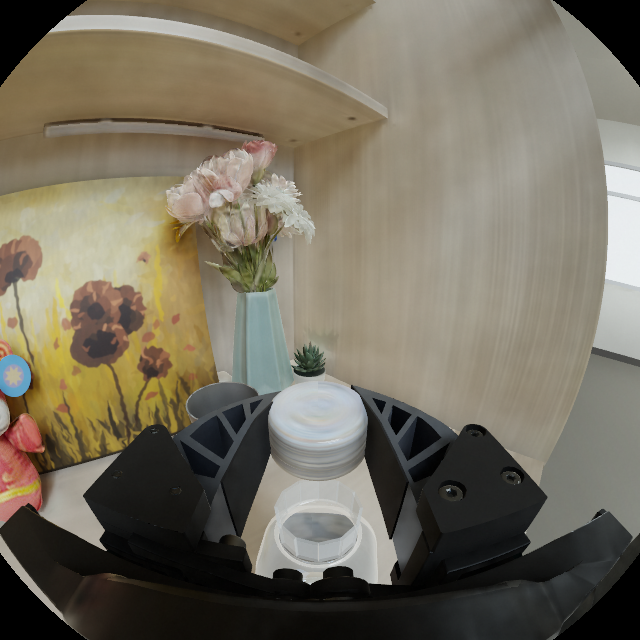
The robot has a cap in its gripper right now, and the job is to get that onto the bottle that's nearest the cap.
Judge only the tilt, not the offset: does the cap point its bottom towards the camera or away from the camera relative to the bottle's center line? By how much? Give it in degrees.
Away, 5°

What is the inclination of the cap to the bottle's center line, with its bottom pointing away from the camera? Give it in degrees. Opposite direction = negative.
5

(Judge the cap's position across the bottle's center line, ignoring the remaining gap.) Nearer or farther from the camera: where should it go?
nearer

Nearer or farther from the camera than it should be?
farther
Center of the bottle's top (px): x=318, y=508
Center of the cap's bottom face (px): x=318, y=443
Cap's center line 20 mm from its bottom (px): x=318, y=408
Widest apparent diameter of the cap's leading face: 97 px
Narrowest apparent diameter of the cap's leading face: 68 px
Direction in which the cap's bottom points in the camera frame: [0.00, 0.94, 0.35]
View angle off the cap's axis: 43°
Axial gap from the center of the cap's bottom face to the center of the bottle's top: 17 mm
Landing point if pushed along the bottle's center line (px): x=318, y=470
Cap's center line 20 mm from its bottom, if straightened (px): x=318, y=405
